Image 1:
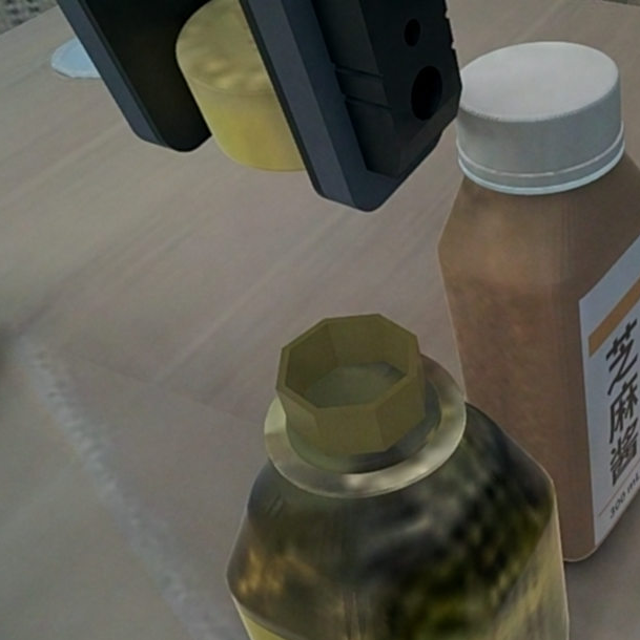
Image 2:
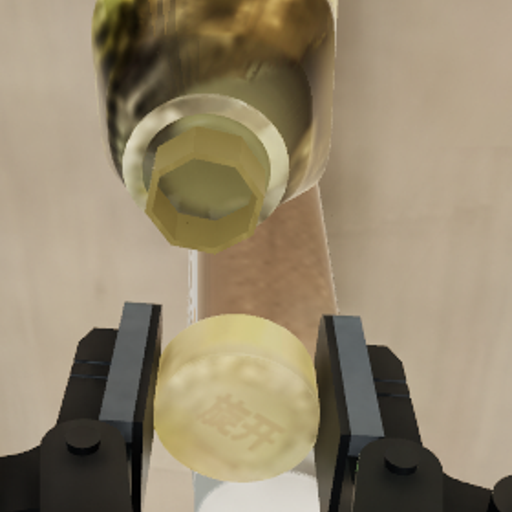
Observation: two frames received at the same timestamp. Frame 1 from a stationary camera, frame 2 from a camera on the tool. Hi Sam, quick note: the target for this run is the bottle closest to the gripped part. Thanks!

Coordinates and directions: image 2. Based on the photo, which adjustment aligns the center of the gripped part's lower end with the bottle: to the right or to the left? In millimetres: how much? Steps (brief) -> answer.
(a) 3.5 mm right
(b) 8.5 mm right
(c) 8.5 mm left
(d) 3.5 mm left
Leading end at (235, 377), bottle at (204, 205)
Gap along the axis ≈ 36.0 mm
Pushed straight on, it lands at (240, 262)
Its miss has a component of 40.7 px to the right
Scale that way ≈ 4.77 px/mm
Offset = 40.7 / 4.77 = 8.5 mm
Final answer: c

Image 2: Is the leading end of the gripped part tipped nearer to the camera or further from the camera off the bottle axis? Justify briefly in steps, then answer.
If it were straight, the gripped part would be seen about 43° from end-on
It's seen about 36° from end-on
Its tail end leans 43 - 36 = 7° nearer to the camera, so its leading end points further from the camera
Final answer: further

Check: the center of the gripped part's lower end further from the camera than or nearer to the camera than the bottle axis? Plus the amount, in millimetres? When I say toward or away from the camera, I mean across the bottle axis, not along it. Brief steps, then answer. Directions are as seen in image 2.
Image 2: leading end at (235, 377), bottle at (204, 205)
Image 1: leading end at (313, 113), bottle at (348, 361)
Let g be the gap along the axis, d the offset away from image 2's camera, and s the offset to the right in image 2
s ≈ 8.5 mm
In image 2 it looks 31.0 mm out along the axis: 0.55 g + 0.84 d - 0.03 s = 31.0
In image 1 it looks 4.9 mm across the axis (right is positive): 0.76 d - 0.65 s = 4.9
Solving: g = 35.9 mm, d = 13.7 mm
Final answer: 13.7 mm further

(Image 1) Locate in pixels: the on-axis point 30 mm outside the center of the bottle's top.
(306, 211)

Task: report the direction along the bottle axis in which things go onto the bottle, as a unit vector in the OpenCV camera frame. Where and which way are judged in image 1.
[0.05, 0.68, 0.74]

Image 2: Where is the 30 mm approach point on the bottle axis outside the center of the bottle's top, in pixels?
(195, 295)

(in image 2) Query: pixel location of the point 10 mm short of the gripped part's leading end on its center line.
(233, 410)

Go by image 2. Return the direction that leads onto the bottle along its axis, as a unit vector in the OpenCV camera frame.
[0.04, -0.65, 0.76]

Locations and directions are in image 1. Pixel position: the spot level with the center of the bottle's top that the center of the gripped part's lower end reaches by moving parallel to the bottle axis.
(359, 298)

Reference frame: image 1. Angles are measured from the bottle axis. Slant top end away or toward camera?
away

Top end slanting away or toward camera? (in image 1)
toward
